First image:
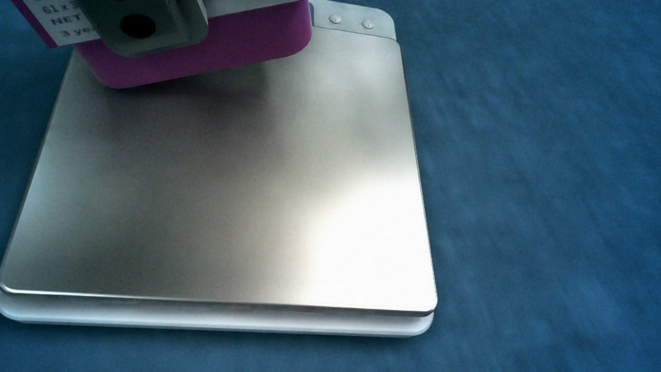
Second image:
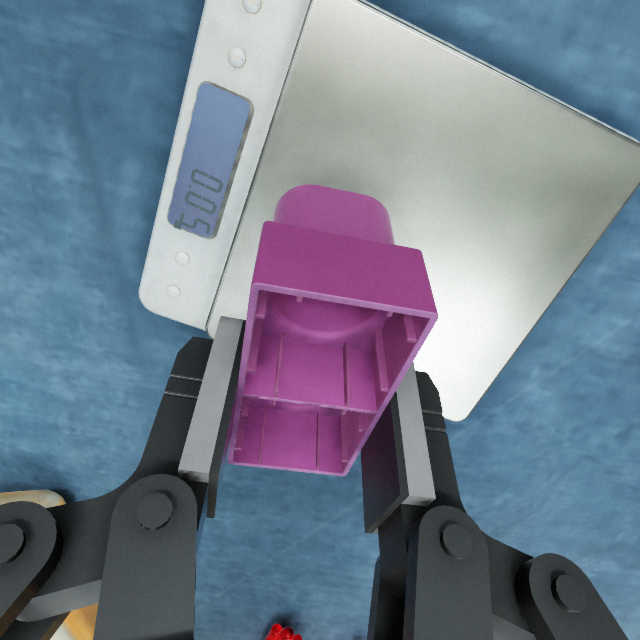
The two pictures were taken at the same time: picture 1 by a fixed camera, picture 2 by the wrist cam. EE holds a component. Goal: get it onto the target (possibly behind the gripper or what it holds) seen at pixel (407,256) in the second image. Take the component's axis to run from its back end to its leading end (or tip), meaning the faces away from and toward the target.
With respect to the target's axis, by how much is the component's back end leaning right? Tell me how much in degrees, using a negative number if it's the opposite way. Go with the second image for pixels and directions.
-4

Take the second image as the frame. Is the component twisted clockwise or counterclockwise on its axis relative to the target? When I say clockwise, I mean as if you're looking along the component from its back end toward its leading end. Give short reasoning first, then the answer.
Across its leading end, its midline runs from (263, 278) to (363, 295)
Matched to the target, that would run from (265, 271) to (360, 301)
So it's rolled about 10° counterclockwise
Final answer: counterclockwise

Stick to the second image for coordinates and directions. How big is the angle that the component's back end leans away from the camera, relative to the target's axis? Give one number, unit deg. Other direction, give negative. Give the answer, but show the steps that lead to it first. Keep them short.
Leading end at (314, 286)
30 mm back along its center line: (311, 375)
If it were straight, that would be at (312, 344)
The difference has a component of 33.8 px away from the camera
At about 3.93 px/mm, that's 33.8 / 3.93 = 8.6 mm
Its back end leans asin(8.6 / 30) = 17° that way, so its leading end points towards the camera
Final answer: 17
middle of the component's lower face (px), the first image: (202, 33)
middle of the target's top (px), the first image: (246, 133)
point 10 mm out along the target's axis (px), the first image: (250, 110)
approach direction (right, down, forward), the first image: [-0.22, 0.53, 0.82]
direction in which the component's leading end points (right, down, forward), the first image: [0.06, 0.44, 0.90]
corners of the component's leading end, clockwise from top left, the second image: (280, 176), (400, 201), (338, 361), (252, 348)
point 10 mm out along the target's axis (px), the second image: (413, 268)
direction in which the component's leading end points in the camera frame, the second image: [0.01, -0.71, 0.70]
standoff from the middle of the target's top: 12.2 mm
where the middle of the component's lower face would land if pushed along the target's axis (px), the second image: (315, 270)
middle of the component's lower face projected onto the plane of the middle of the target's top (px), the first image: (202, 65)
